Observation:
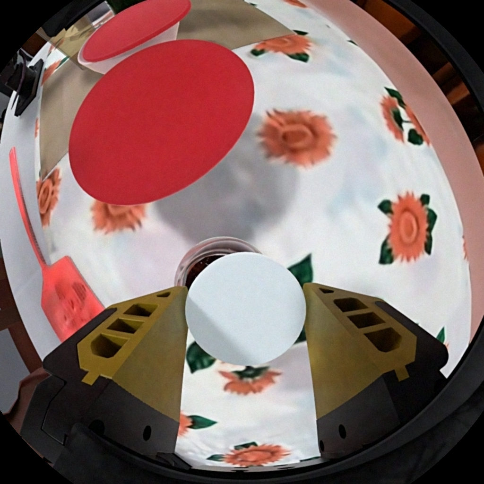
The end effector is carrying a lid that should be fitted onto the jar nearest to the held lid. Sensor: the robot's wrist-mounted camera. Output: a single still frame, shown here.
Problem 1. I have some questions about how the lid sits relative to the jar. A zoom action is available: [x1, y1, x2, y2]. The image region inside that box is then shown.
[150, 140, 420, 410]
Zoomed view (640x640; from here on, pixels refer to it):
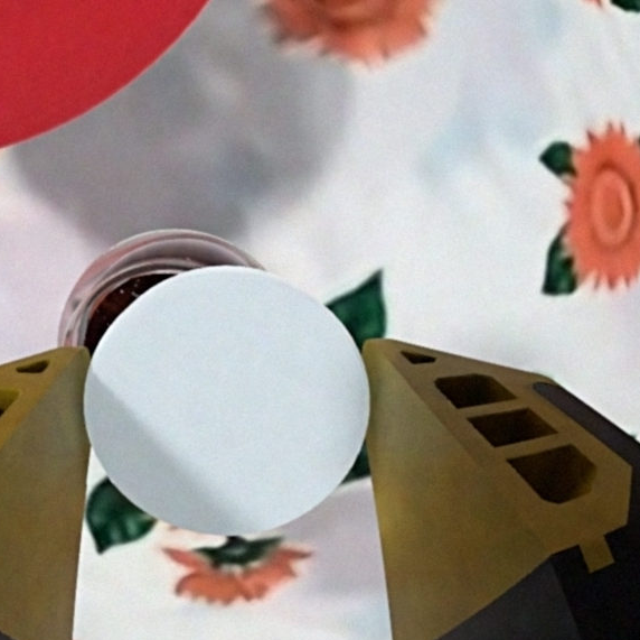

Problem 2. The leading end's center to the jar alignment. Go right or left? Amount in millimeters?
Left, 15 mm

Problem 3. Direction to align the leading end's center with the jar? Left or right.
Left

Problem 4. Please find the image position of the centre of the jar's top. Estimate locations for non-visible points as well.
[164, 373]

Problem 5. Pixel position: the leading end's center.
[226, 399]

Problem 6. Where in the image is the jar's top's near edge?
[187, 265]

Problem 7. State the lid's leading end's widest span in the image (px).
262 px

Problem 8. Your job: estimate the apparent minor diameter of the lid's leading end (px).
244 px

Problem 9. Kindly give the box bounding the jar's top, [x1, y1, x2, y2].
[59, 263, 276, 471]

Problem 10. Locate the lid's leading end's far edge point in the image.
[199, 509]

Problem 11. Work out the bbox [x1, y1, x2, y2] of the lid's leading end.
[96, 266, 357, 511]

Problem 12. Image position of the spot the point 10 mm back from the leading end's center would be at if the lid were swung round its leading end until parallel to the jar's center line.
[226, 416]

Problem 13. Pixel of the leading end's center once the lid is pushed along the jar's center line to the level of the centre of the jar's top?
[226, 385]

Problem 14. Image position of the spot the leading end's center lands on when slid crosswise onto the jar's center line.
[158, 386]

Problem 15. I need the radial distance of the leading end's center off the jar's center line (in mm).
15 mm
